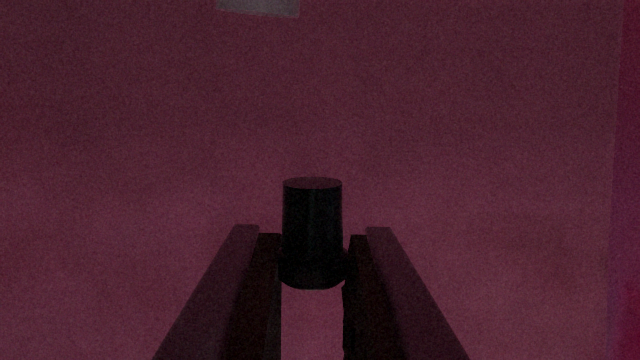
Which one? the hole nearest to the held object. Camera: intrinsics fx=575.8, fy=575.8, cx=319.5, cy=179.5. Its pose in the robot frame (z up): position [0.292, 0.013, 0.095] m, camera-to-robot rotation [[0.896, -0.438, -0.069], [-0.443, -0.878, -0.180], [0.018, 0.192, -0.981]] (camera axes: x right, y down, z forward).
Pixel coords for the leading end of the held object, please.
(312, 182)
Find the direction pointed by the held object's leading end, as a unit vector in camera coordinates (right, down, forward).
[0.00, -0.98, -0.20]
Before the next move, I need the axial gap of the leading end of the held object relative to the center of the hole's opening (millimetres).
18
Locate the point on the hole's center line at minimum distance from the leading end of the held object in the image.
(246, 169)
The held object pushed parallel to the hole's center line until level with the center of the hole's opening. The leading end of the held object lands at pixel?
(328, 19)
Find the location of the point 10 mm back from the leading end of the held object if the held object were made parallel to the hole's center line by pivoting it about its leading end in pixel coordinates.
(304, 263)
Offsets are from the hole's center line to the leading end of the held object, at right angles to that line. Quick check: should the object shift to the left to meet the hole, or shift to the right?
It should shift to the left.
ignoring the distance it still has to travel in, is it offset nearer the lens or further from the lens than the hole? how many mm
nearer the lens, 4 mm
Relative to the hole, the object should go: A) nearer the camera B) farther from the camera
B
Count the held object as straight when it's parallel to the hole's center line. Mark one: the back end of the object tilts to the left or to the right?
right
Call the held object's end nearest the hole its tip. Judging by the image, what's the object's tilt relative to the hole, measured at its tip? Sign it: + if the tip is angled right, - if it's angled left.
-5°
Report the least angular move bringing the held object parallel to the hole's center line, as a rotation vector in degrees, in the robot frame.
[1, -1, -5]
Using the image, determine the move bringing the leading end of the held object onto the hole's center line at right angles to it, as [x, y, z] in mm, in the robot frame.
[-6.8, 4.4, -3.8]
